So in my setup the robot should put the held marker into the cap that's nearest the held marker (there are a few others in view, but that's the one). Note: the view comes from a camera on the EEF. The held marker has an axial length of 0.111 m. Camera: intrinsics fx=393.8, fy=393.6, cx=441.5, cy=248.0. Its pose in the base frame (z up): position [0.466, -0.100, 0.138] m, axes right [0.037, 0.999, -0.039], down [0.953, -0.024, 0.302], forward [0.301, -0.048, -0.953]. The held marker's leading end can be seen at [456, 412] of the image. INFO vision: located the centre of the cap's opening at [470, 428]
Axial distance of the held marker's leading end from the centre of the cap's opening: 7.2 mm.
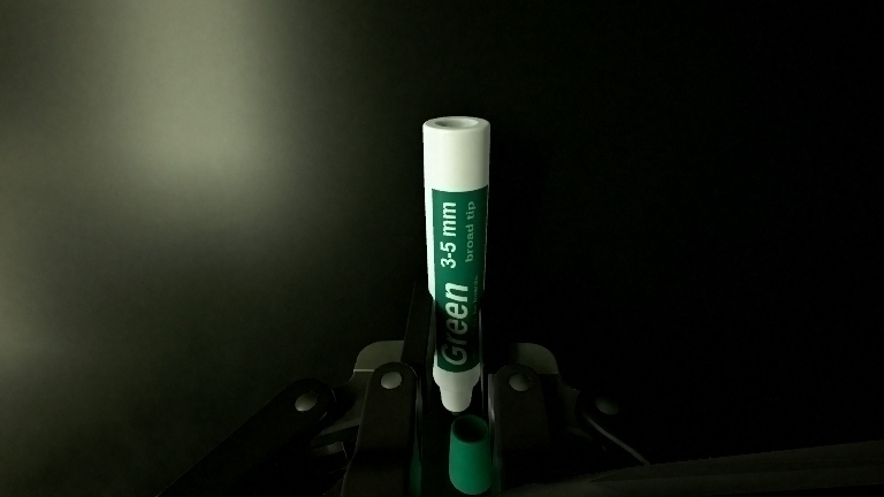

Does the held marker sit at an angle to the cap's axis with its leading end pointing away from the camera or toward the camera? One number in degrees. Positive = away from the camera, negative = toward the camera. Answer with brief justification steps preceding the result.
If it were straight, the held marker would be seen about 50° from end-on
It's seen about 38° from end-on
Its rear end leans 50 - 38 = 12° toward the camera, so its leading end points away from the camera
Answer: 12

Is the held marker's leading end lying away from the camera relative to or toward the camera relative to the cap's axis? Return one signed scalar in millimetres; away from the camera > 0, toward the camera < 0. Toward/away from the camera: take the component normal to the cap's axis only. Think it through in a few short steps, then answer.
Leading end at [456, 412], cap at [470, 428]
Gap along the axis ≈ 7.2 mm
Pushed straight in, it lands at [456, 427]
Its miss has a component of 0.2 px away from the camera
Scale that way ≈ 1.85 px/mm
Offset = 0.2 / 1.85 = 0.1 mm
Answer: 0.1

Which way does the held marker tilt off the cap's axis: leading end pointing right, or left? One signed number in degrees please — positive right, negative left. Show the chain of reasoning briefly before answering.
Leading end at [456, 412]
50 mm back along its center line: [456, 311]
If it were straight, that would be at [455, 296]
The difference has a component of 1.0 px right
At about 2.91 px/mm, that's 1.0 / 2.91 = 0.3 mm
Its rear end leans asin(0.3 / 50) = 0° that way
Answer: 0

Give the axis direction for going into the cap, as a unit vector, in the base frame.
[1.00, -0.02, 0.00]

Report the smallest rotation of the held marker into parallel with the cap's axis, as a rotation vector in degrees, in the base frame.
[0, -11, 0]

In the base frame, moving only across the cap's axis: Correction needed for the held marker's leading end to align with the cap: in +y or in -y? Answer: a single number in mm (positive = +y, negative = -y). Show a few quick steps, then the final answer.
Move right ≈ 5.7 mm, along [0.02, 1.00, 0.02]
Move away from the camera ≈ -0.1 mm, along [0.00, 0.02, -1.00]
y: 5.7 × 1.0 + -0.1 × 0.02 = 5.7 mm
Answer: 5.7
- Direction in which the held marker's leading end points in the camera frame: [0.02, 0.87, 0.49]
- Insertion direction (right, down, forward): [0.01, 0.95, 0.30]
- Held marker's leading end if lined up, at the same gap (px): [470, 413]
